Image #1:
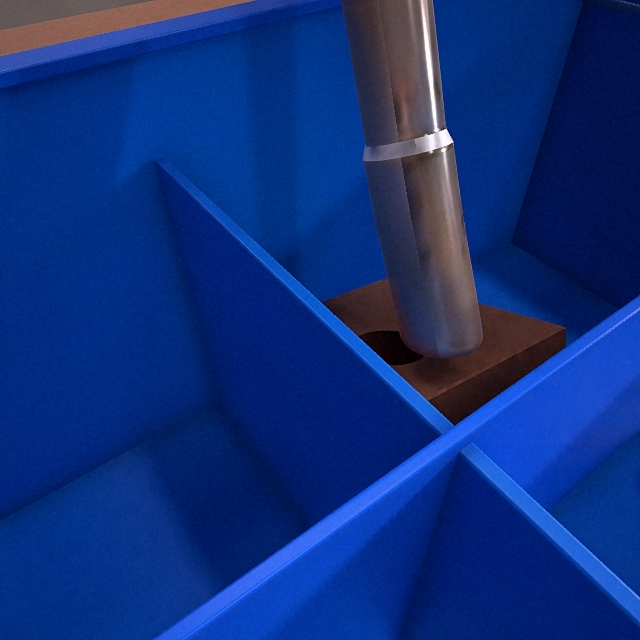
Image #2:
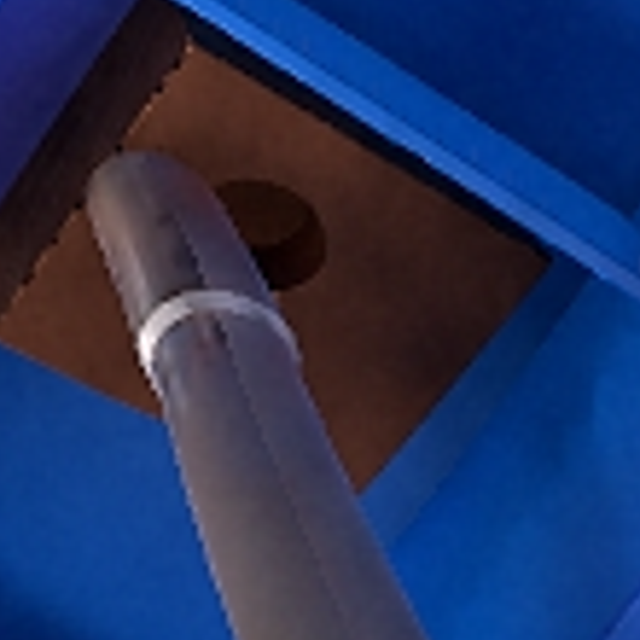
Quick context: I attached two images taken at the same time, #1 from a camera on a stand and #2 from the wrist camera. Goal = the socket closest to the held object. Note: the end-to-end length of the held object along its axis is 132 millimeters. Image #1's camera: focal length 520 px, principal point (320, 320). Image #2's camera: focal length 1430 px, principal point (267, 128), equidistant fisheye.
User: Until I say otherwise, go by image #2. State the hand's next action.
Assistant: Swing the held object's rear end 4° left, pivoting on its leading end. Move the held object 13.8 mm right and 15.3 mm to the far side. Then guide it straight in.
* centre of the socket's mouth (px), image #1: (387, 346)
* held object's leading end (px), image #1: (441, 343)
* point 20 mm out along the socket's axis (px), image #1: (377, 277)
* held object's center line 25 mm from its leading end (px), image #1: (424, 241)
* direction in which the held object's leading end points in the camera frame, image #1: [0.23, 0.90, 0.37]
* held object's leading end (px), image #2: (151, 200)
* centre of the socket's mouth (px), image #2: (258, 236)
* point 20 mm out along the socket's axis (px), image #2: (283, 300)
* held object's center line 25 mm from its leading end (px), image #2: (183, 279)
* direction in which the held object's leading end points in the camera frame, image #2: [-0.24, -0.37, 0.90]
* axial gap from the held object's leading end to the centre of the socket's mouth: 7.1 mm
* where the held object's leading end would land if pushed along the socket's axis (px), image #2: (146, 179)
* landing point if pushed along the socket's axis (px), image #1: (443, 370)
